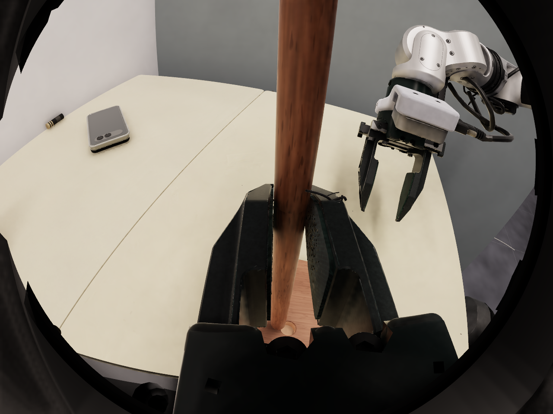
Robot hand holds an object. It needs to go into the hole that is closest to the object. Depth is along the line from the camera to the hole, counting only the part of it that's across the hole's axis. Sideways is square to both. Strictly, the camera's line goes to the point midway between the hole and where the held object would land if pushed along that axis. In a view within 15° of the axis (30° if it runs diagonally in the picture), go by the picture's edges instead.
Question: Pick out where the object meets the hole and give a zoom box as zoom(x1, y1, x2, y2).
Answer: zoom(220, 260, 320, 360)
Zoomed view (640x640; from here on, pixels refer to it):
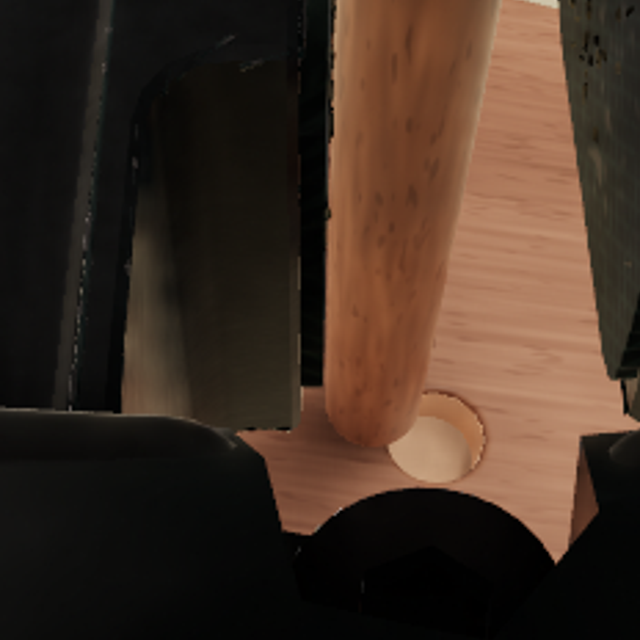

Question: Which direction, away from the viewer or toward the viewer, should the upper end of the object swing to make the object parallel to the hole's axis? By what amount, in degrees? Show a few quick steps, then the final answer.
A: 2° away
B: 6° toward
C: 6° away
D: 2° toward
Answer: Lower end at [372, 403]
50 mm back along its center line: [387, 277]
If it were straight, that would be at [426, 239]
The difference has a component of 46.8 px toward the viewer
At about 8.62 px/mm, that's 46.8 / 8.62 = 5.4 mm
Its upper end leans asin(5.4 / 50) = 6° that way, so its lower end points away from the viewer
Answer: C

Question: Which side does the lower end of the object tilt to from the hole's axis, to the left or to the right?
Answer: Right
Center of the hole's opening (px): [436, 435]
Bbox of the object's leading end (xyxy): [326, 360, 419, 448]
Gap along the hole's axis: 3.2 mm
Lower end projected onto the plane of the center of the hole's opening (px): [369, 412]
